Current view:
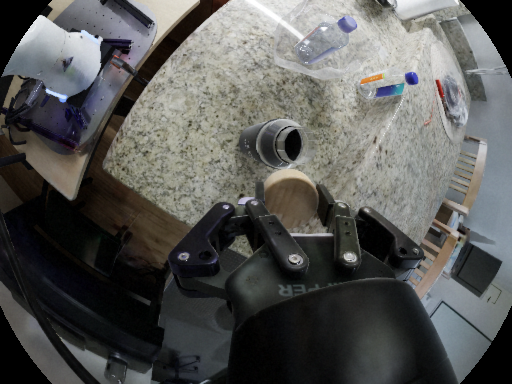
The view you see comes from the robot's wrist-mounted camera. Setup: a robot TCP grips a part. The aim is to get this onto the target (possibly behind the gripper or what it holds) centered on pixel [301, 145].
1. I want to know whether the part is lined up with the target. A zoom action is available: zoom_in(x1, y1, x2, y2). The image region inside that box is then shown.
zoom_in(190, 90, 360, 260)
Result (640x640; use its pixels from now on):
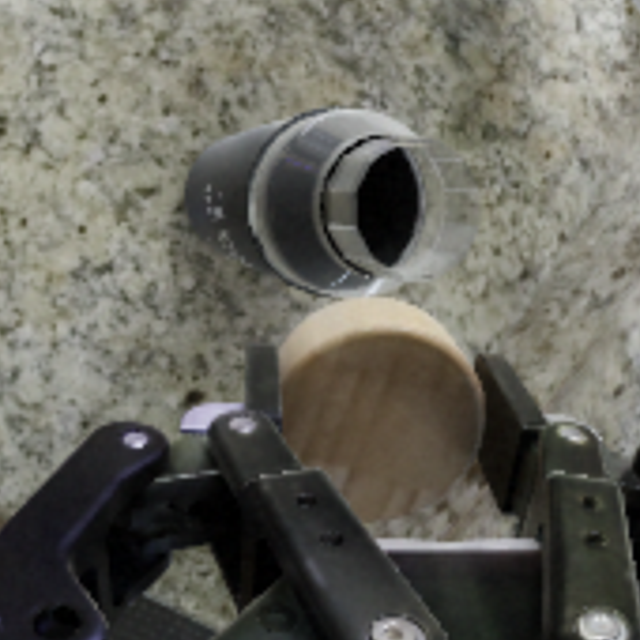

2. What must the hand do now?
Swing the part's rear end 11° toward the top of the picture and 11° away from the viewer, pivoting on its leading end. Move the part 50.4 mm toward the top of the picture and 10.6 mm away from the viewer. Then push it straight on.
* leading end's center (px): [366, 391]
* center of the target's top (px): [417, 209]
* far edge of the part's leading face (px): [452, 422]
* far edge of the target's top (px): [477, 234]
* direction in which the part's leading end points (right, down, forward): [0.01, -0.39, 0.92]
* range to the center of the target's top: 21.2 cm
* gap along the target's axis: 29.2 mm
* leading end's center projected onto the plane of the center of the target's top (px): [328, 363]
